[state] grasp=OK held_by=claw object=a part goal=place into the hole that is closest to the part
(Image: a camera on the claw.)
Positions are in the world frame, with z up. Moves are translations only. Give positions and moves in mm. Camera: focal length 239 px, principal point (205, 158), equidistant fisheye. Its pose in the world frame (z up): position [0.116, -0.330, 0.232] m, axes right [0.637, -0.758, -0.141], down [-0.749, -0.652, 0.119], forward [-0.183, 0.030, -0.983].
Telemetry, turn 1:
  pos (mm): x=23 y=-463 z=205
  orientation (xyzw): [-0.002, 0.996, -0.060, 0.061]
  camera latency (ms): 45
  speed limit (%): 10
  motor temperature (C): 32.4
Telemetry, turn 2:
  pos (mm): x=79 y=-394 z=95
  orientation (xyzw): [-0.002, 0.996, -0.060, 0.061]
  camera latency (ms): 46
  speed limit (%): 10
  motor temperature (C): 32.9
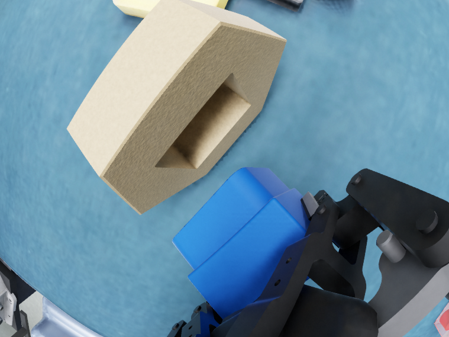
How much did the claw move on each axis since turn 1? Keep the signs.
x=56 y=69 z=-110
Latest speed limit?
10%
